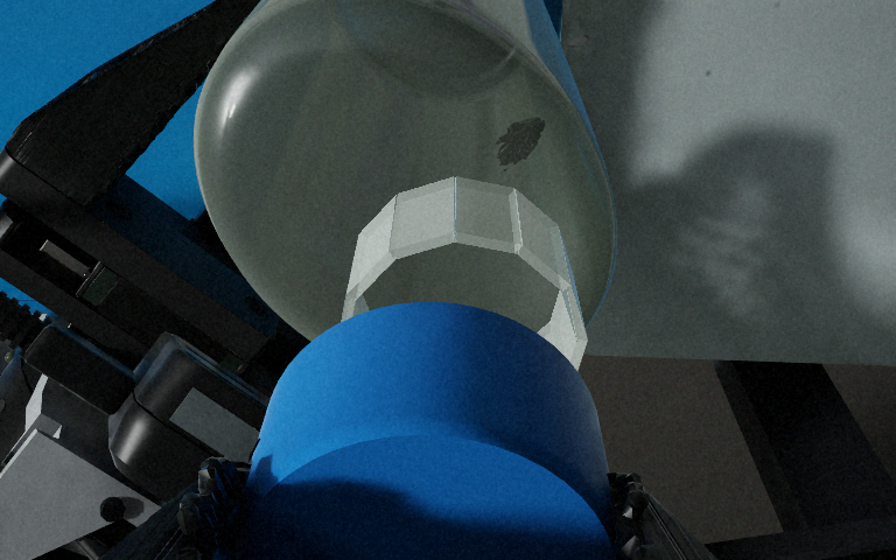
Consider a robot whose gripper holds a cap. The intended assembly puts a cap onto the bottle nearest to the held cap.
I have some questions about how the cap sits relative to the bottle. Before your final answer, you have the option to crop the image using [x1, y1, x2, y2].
[260, 50, 770, 560]
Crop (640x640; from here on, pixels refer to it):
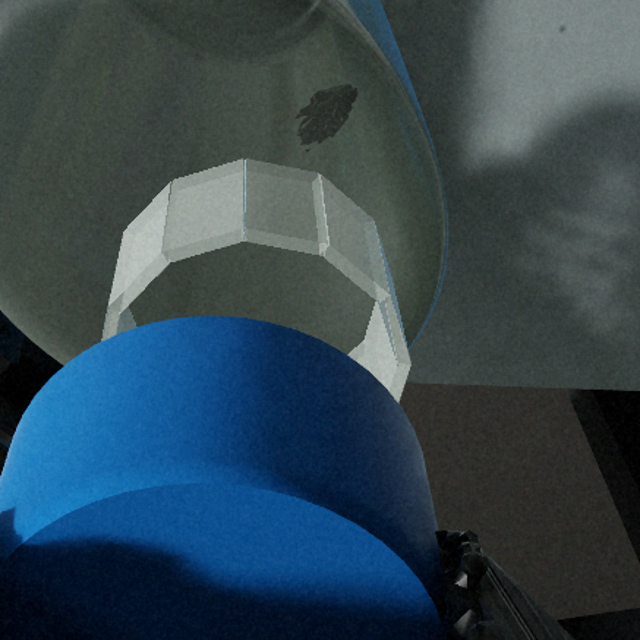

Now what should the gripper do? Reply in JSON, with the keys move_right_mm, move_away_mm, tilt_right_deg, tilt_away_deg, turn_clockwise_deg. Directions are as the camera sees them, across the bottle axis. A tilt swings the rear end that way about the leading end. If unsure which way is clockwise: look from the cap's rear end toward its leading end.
{"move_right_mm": 3.3, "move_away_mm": -1.9, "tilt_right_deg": 0, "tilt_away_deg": 0, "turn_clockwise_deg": 0}
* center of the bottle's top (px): (252, 371)
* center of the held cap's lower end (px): (216, 500)
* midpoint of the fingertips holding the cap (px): (211, 589)
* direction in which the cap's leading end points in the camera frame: [0.02, -0.47, 0.88]
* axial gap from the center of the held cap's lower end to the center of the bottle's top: 18.9 mm
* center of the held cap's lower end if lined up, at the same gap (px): (253, 483)
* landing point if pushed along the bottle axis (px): (220, 386)
